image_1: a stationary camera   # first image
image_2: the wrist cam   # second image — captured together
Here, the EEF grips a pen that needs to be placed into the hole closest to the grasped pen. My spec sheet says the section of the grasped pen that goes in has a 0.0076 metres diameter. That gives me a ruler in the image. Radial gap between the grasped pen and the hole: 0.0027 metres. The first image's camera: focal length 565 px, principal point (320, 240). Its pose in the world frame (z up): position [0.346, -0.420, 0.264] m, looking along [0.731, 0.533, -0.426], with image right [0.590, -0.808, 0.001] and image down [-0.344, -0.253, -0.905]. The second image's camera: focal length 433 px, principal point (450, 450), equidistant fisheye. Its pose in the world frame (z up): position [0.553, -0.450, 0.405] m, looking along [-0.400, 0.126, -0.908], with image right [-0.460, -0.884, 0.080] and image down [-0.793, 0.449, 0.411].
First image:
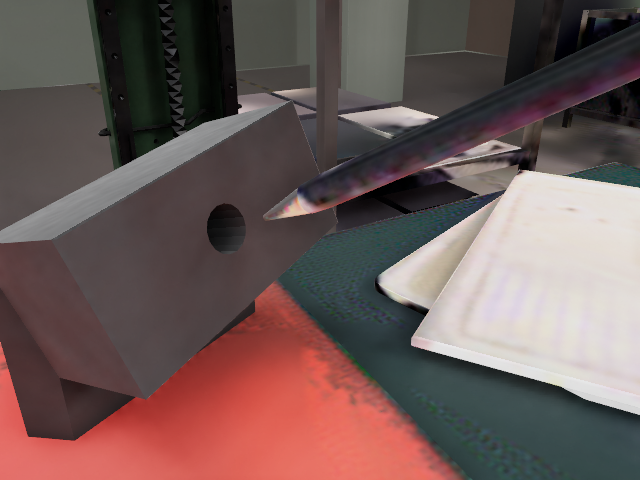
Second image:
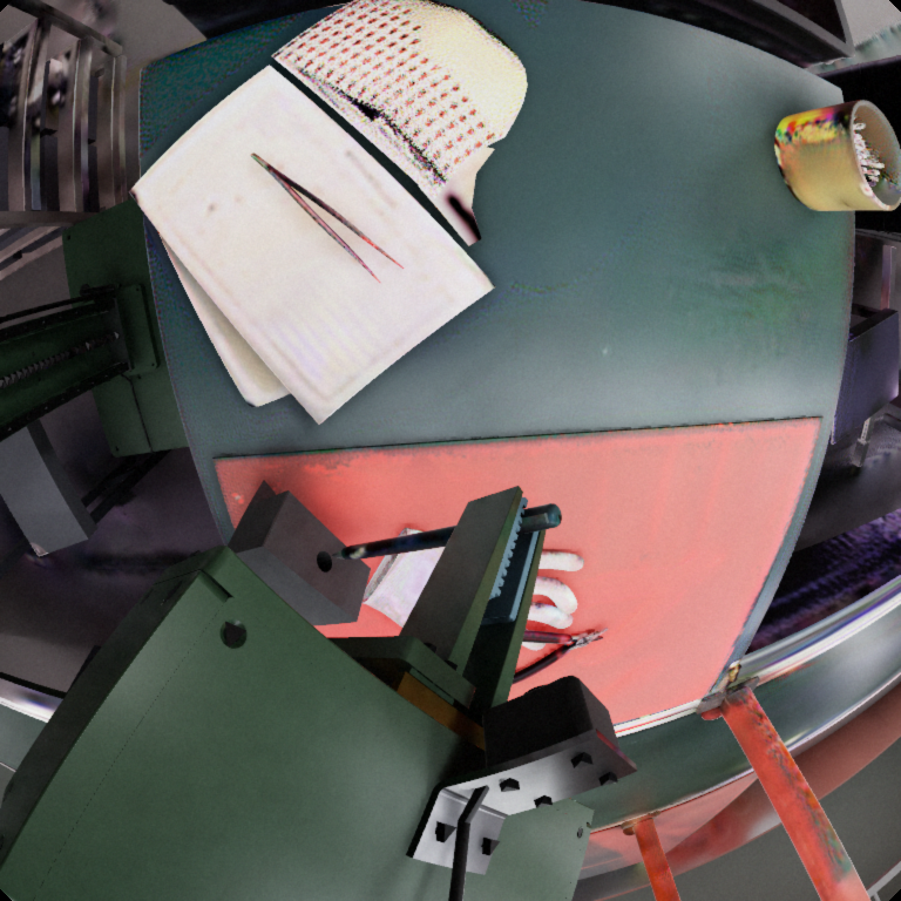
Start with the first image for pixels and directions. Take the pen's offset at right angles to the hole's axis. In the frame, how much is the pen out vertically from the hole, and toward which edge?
2.1 mm, toward the top edge

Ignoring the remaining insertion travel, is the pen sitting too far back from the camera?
Yes.

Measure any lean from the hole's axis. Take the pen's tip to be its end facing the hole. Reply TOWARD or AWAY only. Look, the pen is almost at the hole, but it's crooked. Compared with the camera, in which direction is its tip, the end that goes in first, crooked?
TOWARD

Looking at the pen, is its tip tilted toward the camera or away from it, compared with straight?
toward
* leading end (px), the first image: (265, 217)
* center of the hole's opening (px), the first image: (227, 228)
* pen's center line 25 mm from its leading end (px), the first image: (344, 182)
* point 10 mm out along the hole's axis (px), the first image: (254, 227)
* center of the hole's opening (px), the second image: (324, 561)
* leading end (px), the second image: (333, 555)
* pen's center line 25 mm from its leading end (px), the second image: (358, 551)
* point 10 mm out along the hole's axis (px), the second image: (336, 558)
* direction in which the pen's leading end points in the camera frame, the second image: [-0.74, 0.26, 0.62]
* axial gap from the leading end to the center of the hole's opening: 10.8 mm
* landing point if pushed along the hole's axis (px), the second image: (320, 558)
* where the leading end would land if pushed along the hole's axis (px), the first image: (235, 220)

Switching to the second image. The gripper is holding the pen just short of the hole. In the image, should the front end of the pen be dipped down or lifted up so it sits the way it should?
down

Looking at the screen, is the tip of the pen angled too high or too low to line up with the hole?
Too high
